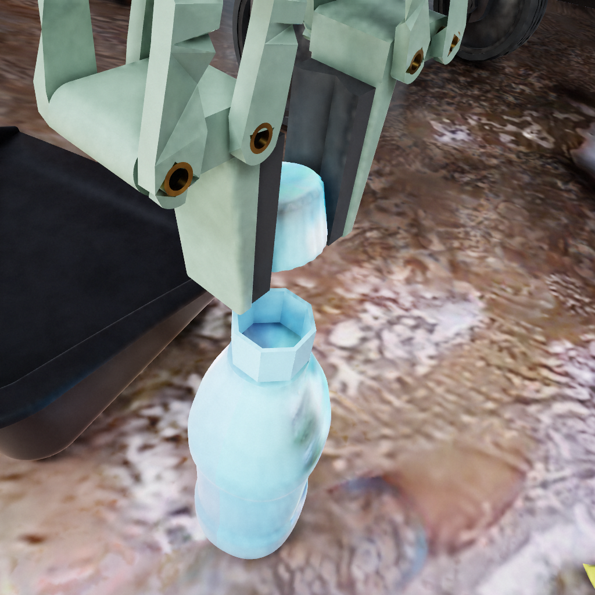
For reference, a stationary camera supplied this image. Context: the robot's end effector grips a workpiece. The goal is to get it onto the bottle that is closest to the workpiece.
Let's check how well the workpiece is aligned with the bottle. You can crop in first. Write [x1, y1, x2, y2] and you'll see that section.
[110, 180, 370, 440]
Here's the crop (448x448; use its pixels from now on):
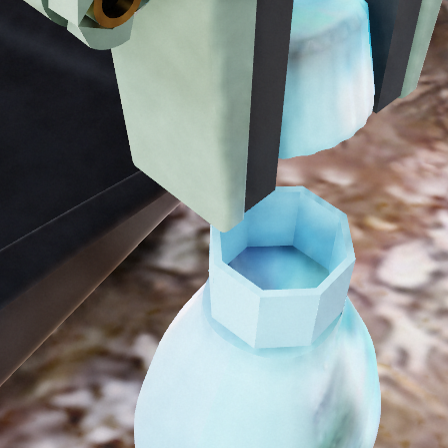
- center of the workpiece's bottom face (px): (285,107)
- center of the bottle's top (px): (282,238)
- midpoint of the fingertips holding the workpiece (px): (284,115)
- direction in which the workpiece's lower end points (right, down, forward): [0.07, 0.78, 0.63]
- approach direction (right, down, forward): [-0.12, 0.66, 0.74]
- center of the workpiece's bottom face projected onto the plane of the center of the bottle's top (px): (278,166)

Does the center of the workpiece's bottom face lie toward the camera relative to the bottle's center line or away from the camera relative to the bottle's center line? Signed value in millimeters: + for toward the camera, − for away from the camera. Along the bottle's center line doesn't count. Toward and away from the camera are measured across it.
-17

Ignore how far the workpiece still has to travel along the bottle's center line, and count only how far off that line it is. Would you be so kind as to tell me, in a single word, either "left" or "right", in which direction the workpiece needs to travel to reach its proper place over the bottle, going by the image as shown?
right

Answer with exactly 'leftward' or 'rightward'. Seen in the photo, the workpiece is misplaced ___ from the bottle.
leftward

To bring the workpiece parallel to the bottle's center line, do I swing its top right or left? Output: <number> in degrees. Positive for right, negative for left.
11.8

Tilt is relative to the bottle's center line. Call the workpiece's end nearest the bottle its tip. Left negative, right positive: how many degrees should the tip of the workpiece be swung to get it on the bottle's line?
-11.8°

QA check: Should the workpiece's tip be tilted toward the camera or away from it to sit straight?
The tip should be tilted 9.0° away from the camera.

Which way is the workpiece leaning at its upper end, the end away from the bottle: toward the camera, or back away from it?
Back away from it
